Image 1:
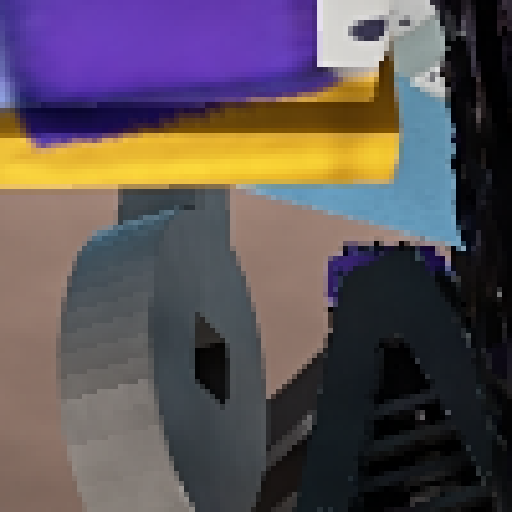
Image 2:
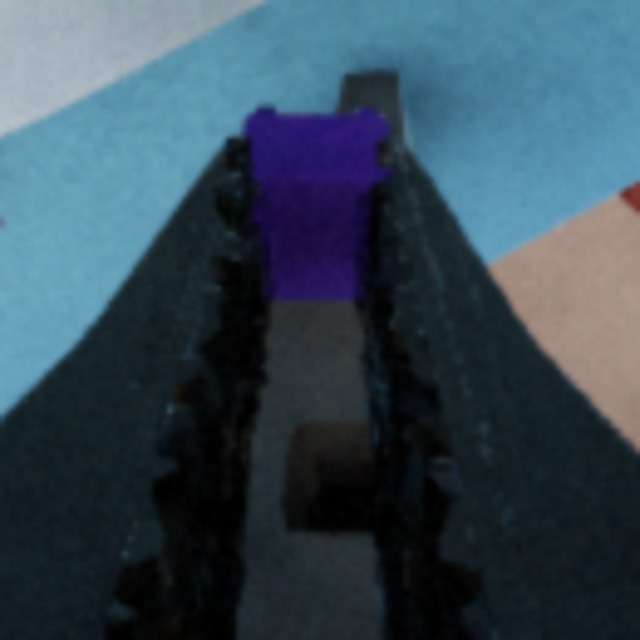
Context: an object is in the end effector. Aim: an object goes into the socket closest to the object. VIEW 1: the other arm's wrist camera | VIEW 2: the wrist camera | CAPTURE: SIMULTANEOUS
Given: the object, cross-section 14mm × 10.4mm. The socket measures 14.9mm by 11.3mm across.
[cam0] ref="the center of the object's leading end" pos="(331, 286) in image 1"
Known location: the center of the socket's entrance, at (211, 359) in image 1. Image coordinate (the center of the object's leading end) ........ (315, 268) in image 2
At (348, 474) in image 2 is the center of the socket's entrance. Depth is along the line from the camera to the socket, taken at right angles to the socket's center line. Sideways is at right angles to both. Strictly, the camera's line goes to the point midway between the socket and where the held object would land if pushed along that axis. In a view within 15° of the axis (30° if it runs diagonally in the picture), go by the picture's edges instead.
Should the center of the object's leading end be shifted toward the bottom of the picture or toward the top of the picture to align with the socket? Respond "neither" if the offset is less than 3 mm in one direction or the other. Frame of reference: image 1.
Down
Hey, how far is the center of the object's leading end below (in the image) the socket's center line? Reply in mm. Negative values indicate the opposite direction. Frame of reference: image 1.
-6.5
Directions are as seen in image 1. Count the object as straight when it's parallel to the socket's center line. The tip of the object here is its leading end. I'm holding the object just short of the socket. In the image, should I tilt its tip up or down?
Down
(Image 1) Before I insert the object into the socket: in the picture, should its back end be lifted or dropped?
Lifted
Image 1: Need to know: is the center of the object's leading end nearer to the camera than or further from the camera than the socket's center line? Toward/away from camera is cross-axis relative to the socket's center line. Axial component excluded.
Further
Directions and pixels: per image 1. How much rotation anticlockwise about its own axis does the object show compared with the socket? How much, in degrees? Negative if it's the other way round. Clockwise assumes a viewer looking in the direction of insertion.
3
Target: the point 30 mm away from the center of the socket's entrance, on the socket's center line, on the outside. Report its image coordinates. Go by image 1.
(351, 324)
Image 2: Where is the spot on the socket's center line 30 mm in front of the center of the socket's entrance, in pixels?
(301, 311)
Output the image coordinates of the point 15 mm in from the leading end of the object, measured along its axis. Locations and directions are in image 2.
(315, 195)
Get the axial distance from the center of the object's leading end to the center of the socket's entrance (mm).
26.2
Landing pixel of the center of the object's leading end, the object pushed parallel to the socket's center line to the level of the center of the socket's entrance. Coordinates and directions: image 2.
(353, 407)
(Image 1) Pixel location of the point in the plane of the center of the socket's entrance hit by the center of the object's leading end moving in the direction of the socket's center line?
(212, 317)
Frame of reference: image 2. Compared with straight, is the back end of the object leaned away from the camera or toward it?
Toward the camera
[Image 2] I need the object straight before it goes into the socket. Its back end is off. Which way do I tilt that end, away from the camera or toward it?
Away from the camera.
